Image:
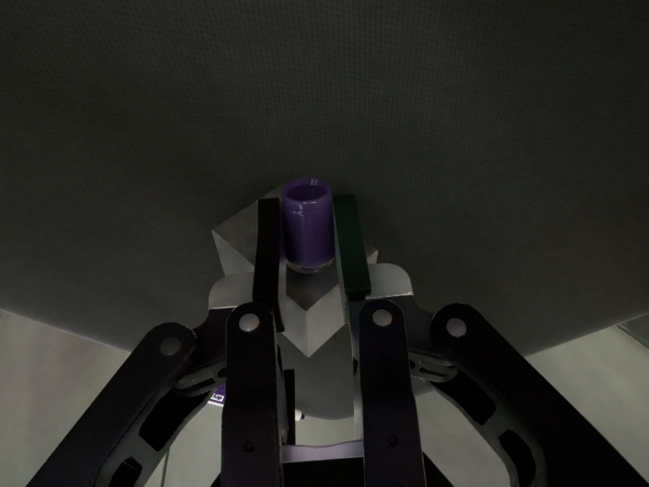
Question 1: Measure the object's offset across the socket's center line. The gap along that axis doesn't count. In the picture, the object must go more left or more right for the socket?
More left
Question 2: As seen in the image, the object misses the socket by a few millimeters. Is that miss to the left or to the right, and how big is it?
To the right, 0.8 mm
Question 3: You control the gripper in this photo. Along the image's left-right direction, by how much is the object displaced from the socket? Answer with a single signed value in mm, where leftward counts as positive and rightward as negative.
-0.8 mm
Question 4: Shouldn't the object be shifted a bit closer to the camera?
No
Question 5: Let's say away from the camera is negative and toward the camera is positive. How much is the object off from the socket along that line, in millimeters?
+7.5 mm
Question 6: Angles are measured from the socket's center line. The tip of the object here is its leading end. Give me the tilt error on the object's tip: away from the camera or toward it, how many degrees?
Toward the camera, 14°
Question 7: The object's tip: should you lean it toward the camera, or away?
away
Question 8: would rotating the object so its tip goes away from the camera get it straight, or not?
yes
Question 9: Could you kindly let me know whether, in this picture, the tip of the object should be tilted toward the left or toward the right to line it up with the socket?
The tip should be tilted toward the left.
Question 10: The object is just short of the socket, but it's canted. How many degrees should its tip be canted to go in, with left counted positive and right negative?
+2°
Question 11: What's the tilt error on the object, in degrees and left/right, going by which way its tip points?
2° right
